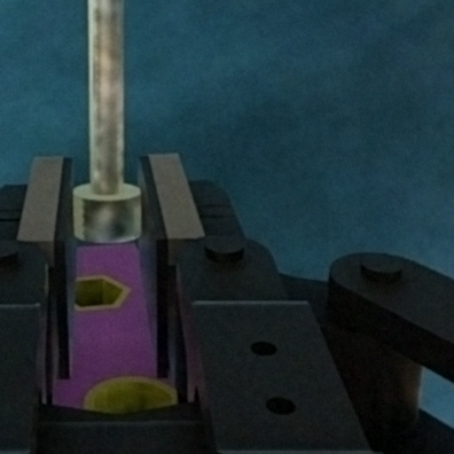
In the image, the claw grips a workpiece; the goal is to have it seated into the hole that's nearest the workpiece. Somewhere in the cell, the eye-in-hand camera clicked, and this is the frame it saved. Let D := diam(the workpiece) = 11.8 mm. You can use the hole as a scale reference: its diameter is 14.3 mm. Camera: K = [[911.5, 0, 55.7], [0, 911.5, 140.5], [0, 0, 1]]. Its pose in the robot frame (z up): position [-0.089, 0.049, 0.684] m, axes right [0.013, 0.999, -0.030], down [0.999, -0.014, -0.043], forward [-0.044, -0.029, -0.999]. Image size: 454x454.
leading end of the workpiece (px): (107, 233)
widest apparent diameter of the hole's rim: 81 px
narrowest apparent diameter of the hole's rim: 47 px
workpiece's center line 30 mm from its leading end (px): (106, 59)
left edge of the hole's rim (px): (93, 403)
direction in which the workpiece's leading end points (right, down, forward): [0.02, 0.98, 0.20]
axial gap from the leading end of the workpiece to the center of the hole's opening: 30.8 mm
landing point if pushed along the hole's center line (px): (108, 387)
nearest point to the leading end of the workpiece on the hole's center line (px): (134, 245)
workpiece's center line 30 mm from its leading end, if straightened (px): (106, 63)
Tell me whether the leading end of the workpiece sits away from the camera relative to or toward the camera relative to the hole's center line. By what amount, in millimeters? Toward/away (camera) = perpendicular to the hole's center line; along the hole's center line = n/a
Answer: away, 5.1 mm
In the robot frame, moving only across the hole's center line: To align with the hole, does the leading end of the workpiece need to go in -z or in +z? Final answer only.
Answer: +z
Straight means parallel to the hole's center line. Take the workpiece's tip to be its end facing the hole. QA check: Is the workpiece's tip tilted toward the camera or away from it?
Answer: The tip is tilted 6° toward the camera.
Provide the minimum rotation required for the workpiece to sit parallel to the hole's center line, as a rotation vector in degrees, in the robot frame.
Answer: [0, 6, 0]
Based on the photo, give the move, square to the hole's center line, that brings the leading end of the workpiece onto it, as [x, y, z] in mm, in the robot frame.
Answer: [1.9, 4.4, 4.9]
